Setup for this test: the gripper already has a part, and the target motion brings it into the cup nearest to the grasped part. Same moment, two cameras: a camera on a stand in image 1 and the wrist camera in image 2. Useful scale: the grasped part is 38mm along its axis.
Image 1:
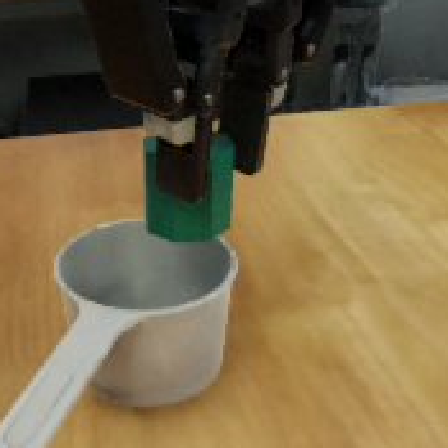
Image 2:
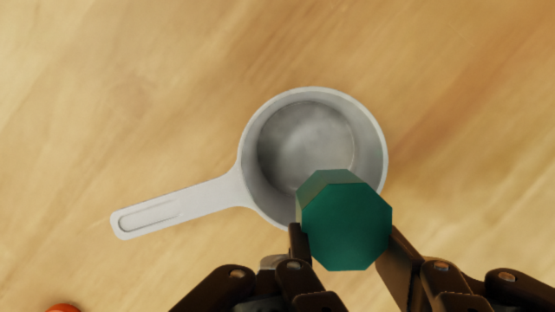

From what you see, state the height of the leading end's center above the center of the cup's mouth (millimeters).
22
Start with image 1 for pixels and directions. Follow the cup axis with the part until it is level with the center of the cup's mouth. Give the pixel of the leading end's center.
(187, 265)
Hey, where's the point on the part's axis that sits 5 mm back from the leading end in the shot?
(187, 213)
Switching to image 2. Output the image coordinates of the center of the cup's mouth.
(312, 163)
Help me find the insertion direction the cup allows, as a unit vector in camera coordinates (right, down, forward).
[0.02, -0.13, 0.99]
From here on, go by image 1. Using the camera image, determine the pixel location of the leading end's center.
(187, 223)
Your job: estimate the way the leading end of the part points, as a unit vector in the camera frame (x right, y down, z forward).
[0.03, 0.88, 0.48]
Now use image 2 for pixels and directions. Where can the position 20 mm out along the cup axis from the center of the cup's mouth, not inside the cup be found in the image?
(314, 168)
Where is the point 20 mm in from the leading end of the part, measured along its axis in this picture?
(339, 215)
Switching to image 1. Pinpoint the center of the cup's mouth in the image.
(145, 260)
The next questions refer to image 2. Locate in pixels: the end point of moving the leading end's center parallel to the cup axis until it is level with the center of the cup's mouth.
(326, 194)
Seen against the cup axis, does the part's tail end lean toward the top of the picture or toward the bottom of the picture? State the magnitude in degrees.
1 degree up
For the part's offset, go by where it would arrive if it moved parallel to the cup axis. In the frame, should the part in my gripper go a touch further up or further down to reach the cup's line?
up
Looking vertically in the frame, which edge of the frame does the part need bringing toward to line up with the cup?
The top edge
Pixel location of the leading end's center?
(331, 204)
